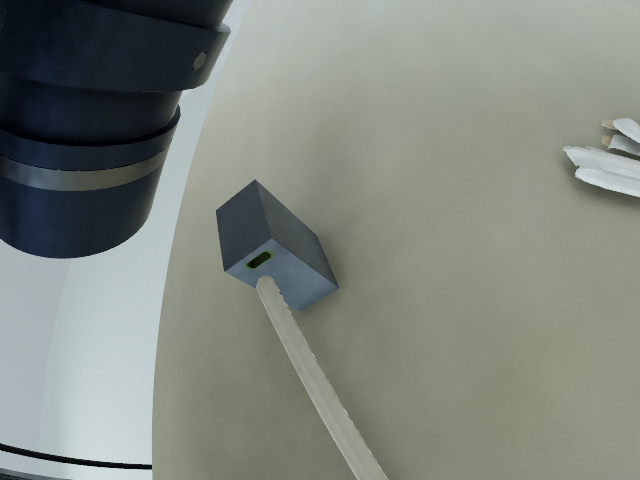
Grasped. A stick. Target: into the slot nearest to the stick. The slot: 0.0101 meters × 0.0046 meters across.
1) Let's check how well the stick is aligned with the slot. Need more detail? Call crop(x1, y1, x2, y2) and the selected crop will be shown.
crop(200, 220, 370, 390)
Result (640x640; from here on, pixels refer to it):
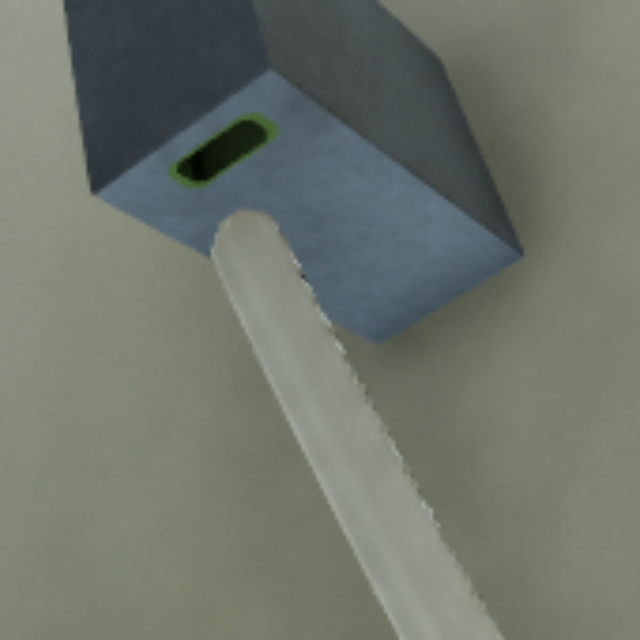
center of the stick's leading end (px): (233, 219)
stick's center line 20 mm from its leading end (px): (319, 392)
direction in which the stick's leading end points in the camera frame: [-0.46, -0.67, 0.59]
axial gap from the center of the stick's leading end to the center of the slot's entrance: 10.8 mm
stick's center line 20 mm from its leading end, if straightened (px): (283, 405)
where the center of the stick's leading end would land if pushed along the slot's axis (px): (211, 133)
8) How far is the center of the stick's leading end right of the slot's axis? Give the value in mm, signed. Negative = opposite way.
-0.6
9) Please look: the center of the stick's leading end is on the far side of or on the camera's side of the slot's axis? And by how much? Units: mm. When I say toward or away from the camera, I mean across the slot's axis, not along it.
3.2 mm to the camera's side
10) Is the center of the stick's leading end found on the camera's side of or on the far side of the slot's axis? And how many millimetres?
3.2 mm to the camera's side
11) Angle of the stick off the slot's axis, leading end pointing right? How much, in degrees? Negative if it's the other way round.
-9.3
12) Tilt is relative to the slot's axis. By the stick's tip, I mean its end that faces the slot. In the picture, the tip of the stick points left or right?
left
